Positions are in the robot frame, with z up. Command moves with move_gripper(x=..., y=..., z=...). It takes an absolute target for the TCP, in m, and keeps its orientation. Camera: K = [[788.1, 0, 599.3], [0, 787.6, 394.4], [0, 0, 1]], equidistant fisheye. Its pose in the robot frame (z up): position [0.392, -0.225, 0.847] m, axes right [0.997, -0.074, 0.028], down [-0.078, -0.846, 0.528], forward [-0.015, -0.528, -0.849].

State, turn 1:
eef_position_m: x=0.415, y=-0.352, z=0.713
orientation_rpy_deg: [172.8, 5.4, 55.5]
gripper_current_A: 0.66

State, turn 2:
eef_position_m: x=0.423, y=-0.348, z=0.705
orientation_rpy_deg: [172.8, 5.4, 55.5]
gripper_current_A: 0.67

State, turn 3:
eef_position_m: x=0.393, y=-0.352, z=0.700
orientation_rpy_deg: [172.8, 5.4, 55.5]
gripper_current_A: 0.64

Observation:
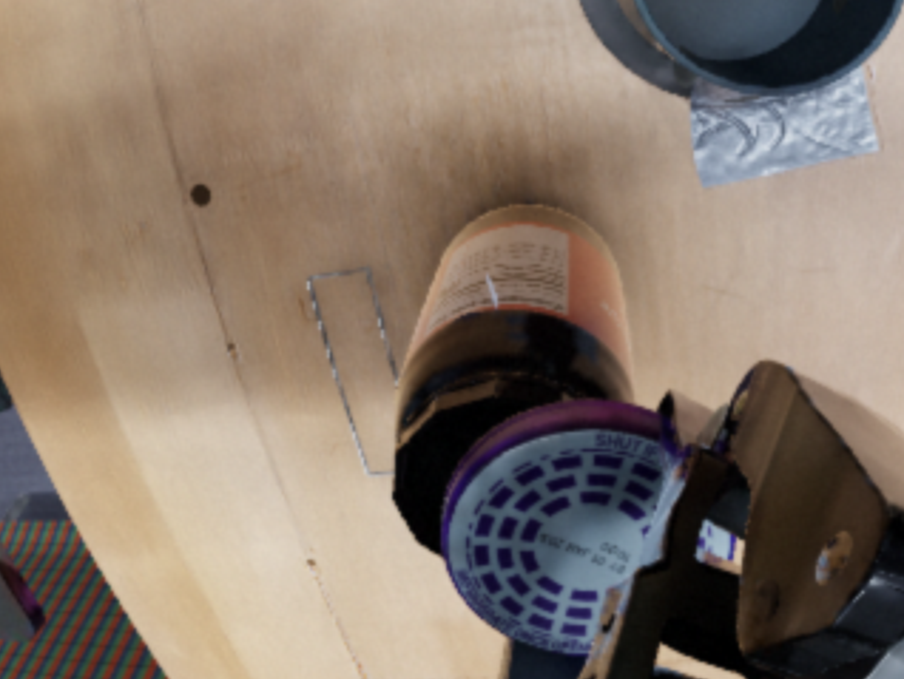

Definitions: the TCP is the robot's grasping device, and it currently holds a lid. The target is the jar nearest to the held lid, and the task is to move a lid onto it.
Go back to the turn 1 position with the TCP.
move_gripper(x=0.415, y=-0.352, z=0.713)
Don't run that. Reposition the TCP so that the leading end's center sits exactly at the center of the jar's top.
move_gripper(x=0.372, y=-0.356, z=0.681)
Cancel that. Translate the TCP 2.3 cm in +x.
move_gripper(x=0.416, y=-0.352, z=0.700)
